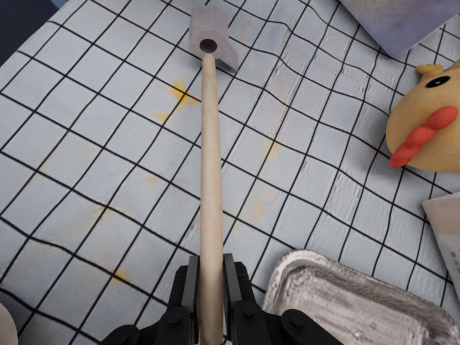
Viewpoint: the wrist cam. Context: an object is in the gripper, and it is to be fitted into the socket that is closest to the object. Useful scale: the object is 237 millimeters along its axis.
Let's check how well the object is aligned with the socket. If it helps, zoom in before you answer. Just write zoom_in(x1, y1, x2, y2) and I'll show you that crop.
zoom_in(160, 20, 260, 120)
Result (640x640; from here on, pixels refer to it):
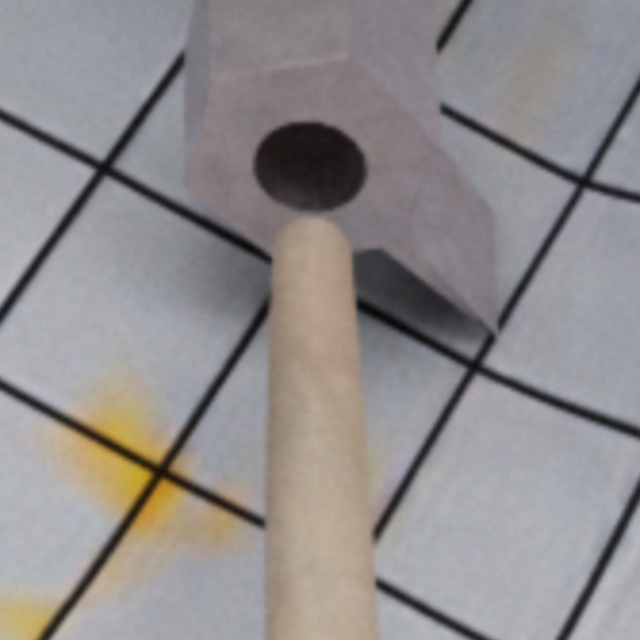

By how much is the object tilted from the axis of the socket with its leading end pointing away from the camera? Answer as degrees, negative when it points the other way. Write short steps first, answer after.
If it were straight, the object would be seen about 48° from end-on
It's seen about 34° from end-on
Its back end leans 48 - 34 = 14° towards the camera, so its leading end points away from the camera
Final answer: +14
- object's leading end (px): [312, 250]
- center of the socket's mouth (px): [310, 169]
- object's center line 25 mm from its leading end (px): [313, 363]
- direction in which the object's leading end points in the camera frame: [-0.05, -0.90, 0.44]
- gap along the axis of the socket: 16.4 mm
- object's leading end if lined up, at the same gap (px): [311, 259]
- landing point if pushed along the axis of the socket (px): [311, 159]
